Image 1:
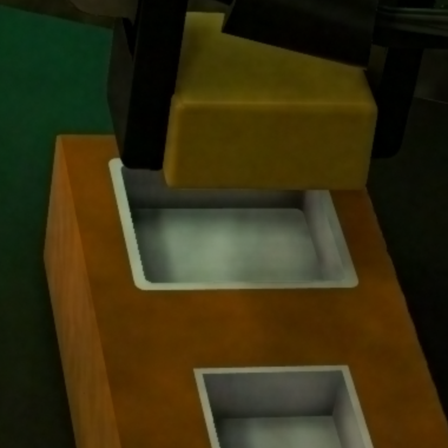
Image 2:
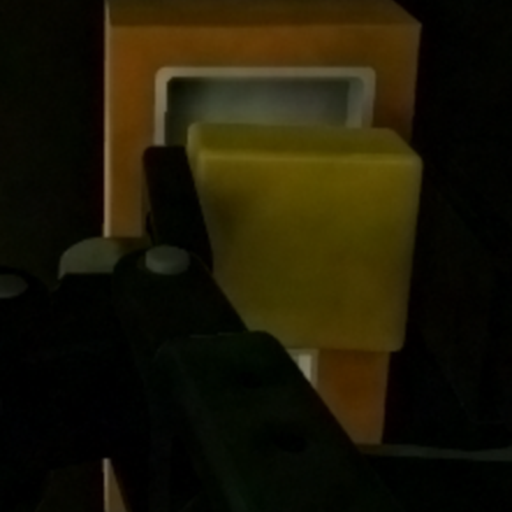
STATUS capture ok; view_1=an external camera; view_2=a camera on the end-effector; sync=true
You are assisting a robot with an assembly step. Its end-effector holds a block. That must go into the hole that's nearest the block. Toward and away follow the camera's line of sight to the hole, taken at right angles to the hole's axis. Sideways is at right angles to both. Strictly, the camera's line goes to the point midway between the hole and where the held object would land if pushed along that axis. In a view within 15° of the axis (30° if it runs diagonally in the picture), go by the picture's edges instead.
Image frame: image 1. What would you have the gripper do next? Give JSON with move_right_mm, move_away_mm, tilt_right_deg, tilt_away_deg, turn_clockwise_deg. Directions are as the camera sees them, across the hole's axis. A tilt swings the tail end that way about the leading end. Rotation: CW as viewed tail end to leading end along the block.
{"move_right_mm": -1.3, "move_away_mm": 1.3, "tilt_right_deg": 2, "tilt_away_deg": -4, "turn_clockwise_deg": -2}
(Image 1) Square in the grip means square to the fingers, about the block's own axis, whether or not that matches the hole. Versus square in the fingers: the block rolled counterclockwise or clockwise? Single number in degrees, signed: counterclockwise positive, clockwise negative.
-1
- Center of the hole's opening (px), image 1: (231, 221)
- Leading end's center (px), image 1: (252, 142)
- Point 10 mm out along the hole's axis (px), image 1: (239, 173)
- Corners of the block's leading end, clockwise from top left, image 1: (143, 92), (332, 95), (367, 194), (166, 193)
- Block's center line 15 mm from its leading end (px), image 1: (263, 62)
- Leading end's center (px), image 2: (284, 215)
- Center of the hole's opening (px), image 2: (261, 163)
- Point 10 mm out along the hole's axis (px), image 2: (270, 186)
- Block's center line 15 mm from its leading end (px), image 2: (302, 251)
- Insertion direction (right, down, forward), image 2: [0.01, -0.29, 0.96]
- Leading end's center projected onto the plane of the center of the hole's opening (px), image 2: (265, 172)
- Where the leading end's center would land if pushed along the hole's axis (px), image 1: (238, 227)
